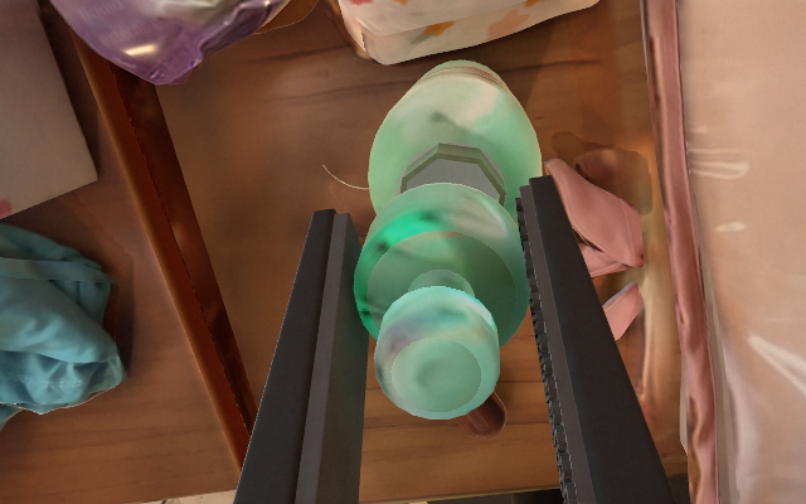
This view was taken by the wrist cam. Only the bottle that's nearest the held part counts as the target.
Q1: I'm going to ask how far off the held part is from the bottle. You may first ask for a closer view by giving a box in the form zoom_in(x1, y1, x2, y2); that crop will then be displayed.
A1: zoom_in(260, 110, 590, 440)
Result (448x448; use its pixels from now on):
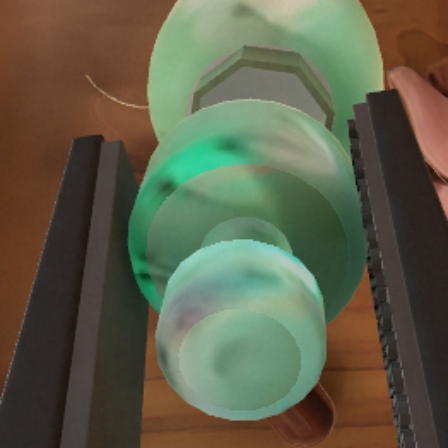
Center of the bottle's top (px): [259, 131]
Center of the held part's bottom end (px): [249, 200]
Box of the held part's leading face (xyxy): [142, 98, 357, 293]
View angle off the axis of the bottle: 15°
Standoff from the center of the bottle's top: 29 mm
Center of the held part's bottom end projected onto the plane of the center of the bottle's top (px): [256, 148]

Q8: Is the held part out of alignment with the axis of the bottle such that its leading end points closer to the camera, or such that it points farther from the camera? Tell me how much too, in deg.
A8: 5° closer

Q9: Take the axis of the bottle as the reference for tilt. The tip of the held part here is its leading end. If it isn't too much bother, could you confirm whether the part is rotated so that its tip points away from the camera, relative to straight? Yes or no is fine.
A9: No

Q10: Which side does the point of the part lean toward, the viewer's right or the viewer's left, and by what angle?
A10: The viewer's left, 2°

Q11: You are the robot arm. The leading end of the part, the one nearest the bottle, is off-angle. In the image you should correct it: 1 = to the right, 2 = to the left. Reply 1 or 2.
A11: 1

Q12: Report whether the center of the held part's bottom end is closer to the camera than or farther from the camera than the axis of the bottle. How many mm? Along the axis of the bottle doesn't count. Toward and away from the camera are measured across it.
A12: 3 mm farther

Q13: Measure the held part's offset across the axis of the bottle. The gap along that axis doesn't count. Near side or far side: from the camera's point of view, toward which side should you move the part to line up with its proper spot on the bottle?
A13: Near side
